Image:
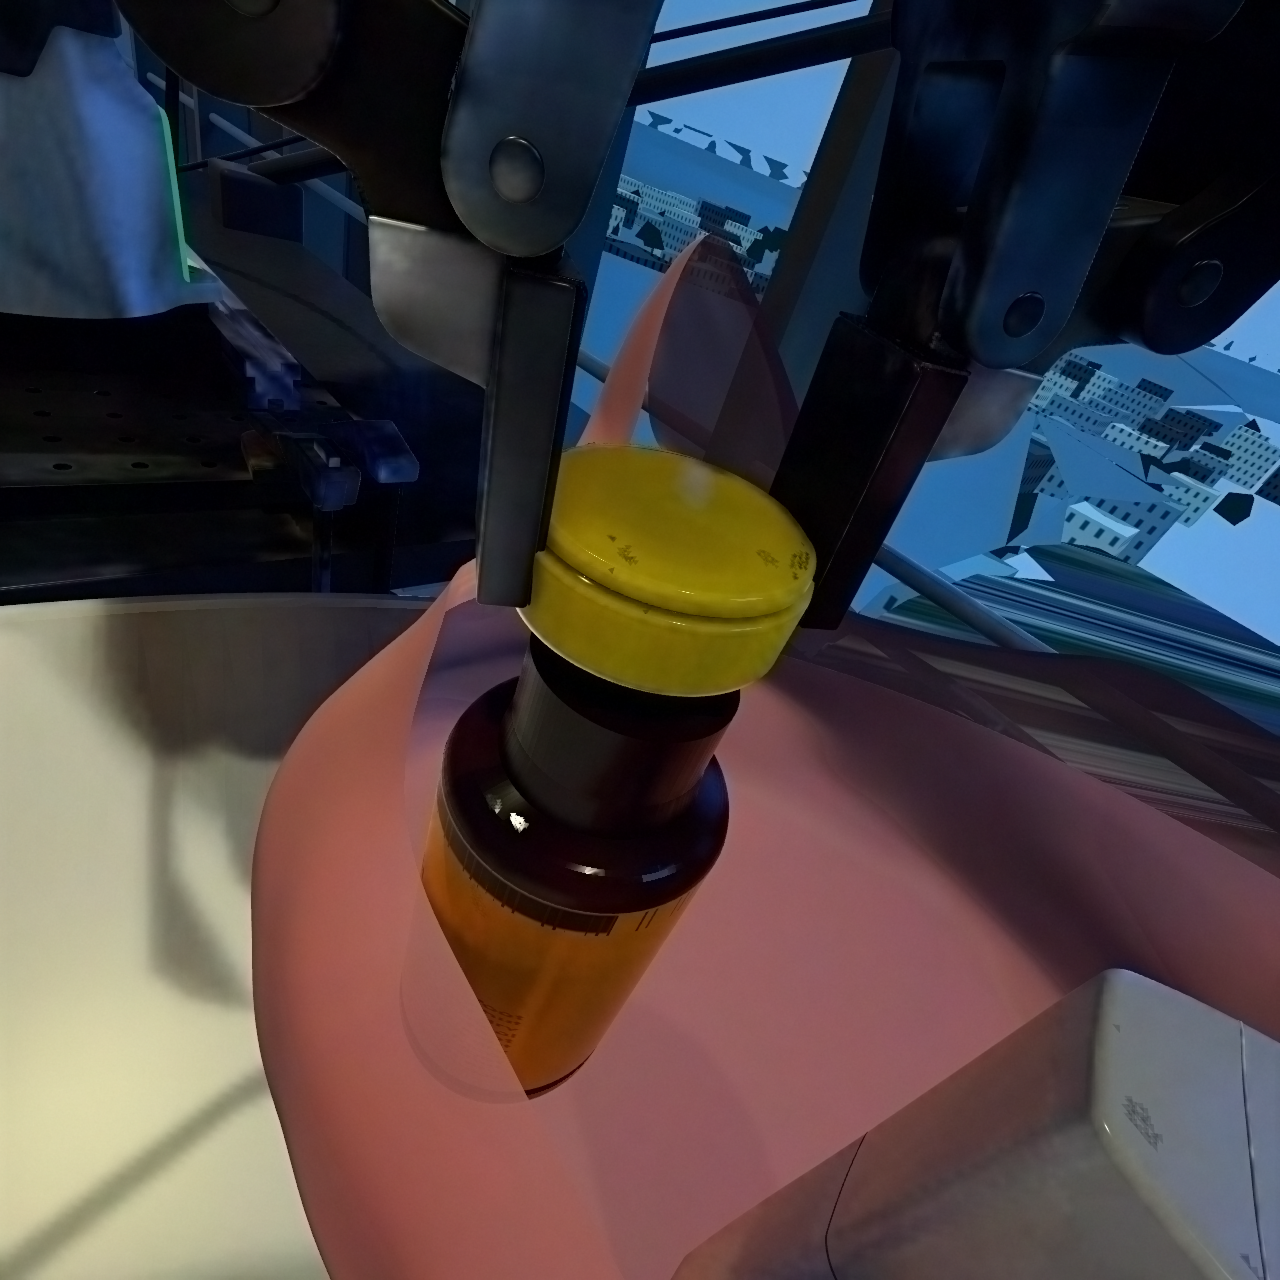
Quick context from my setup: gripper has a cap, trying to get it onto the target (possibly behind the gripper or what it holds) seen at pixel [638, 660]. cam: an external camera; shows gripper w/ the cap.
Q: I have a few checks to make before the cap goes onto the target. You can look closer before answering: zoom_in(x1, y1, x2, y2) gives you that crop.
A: zoom_in(400, 390, 850, 840)
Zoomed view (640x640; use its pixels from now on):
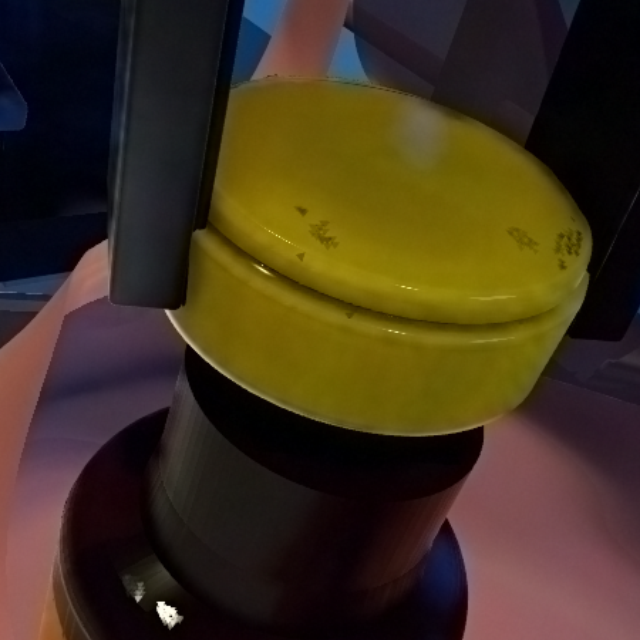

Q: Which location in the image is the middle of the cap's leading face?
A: x=354, y=295

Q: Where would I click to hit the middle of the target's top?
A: x=339, y=384

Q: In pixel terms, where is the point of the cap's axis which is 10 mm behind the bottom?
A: x=381, y=211

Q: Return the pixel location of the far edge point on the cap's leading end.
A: x=389, y=209

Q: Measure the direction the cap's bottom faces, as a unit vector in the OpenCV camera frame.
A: [-0.25, 0.76, 0.60]

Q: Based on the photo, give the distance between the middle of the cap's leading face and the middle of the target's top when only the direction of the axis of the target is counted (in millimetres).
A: 8 mm

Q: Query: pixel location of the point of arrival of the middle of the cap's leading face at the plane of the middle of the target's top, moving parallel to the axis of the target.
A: x=332, y=352

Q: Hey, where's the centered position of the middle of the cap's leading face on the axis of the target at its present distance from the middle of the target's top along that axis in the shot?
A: x=362, y=326

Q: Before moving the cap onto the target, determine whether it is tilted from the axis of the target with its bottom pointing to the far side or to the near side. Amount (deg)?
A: far side, 2°

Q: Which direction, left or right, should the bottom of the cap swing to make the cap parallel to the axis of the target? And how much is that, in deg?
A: left, 3°

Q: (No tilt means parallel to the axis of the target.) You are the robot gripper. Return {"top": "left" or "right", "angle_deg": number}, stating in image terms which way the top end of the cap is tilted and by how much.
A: {"top": "left", "angle_deg": 3}

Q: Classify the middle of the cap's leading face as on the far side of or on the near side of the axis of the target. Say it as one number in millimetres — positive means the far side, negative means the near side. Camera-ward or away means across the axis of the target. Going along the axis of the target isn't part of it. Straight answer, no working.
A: 5

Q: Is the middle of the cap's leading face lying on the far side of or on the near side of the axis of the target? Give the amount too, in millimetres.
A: far side, 5 mm
